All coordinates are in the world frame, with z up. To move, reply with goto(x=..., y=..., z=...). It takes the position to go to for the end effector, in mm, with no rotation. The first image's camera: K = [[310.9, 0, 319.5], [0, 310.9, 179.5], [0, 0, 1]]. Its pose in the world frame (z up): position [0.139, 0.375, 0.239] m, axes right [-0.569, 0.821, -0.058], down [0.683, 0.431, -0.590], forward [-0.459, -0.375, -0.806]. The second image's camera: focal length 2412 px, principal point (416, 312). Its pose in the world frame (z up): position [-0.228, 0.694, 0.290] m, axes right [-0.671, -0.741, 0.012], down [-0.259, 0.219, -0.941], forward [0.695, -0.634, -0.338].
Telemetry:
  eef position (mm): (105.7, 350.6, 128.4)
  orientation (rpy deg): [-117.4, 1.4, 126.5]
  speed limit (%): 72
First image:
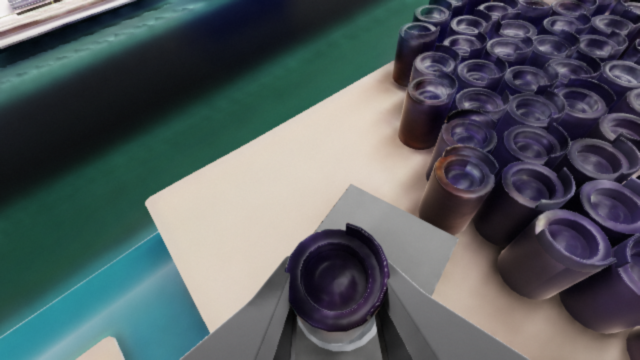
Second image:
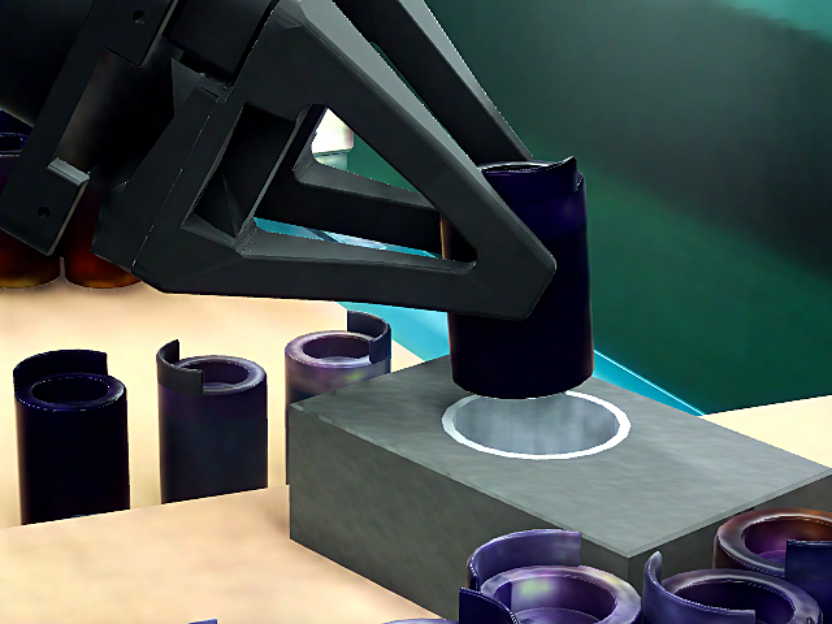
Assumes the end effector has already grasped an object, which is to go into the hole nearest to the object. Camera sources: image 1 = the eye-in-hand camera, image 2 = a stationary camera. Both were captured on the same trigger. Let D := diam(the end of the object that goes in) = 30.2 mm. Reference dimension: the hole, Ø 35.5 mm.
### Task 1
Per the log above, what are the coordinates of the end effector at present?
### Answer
(105.7, 350.6, 128.4)
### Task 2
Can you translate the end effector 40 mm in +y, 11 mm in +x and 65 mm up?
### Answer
goto(x=116.7, y=390.6, z=193.4)
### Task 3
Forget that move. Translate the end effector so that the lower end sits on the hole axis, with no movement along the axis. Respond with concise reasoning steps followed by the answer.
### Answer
Now at (105.7, 350.6, 128.4)
Move by (-4.1, -0.2, 0.0)
x: 105.7 - 4.1 = 101.6
y: 350.6 - 0.2 = 350.4
z: 128.4 + 0.0 = 128.4
Answer: goto(x=101.6, y=350.4, z=128.4)
